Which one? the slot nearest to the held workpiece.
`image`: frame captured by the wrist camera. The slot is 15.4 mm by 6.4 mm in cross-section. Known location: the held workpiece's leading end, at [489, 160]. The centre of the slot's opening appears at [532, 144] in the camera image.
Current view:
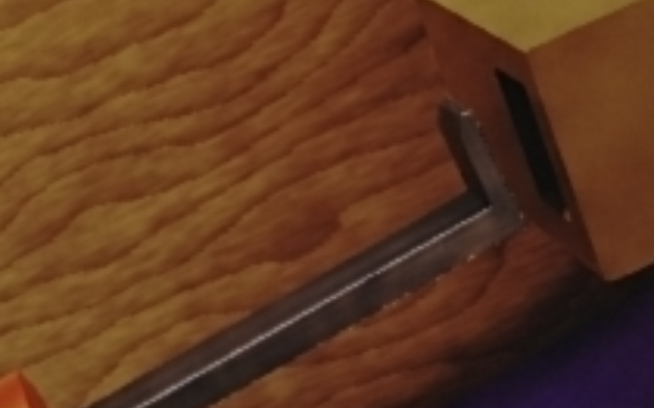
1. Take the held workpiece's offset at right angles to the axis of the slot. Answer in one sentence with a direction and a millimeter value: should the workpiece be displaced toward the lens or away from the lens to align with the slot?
It should be displaced 1.9 mm away from the lens.

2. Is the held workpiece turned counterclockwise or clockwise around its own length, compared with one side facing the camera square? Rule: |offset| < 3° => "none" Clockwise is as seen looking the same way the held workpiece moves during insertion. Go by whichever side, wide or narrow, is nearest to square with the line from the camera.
Clockwise

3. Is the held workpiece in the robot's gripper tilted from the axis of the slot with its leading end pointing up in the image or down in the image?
Up

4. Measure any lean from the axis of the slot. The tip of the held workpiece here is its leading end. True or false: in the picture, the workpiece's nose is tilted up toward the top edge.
True

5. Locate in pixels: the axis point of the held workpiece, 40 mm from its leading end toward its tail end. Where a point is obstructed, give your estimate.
[131, 363]

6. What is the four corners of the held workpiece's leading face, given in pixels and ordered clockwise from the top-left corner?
[450, 93], [474, 108], [529, 227], [504, 208]

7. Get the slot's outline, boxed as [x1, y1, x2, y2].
[494, 67, 572, 223]

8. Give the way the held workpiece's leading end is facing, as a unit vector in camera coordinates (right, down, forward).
[0.87, -0.48, 0.04]

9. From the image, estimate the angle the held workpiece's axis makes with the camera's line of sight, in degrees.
76°

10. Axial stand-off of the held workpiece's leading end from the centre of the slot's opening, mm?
5.0 mm

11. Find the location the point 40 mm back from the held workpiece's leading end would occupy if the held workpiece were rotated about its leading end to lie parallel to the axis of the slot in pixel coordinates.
[114, 328]

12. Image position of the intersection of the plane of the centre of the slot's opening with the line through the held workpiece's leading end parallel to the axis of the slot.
[536, 139]
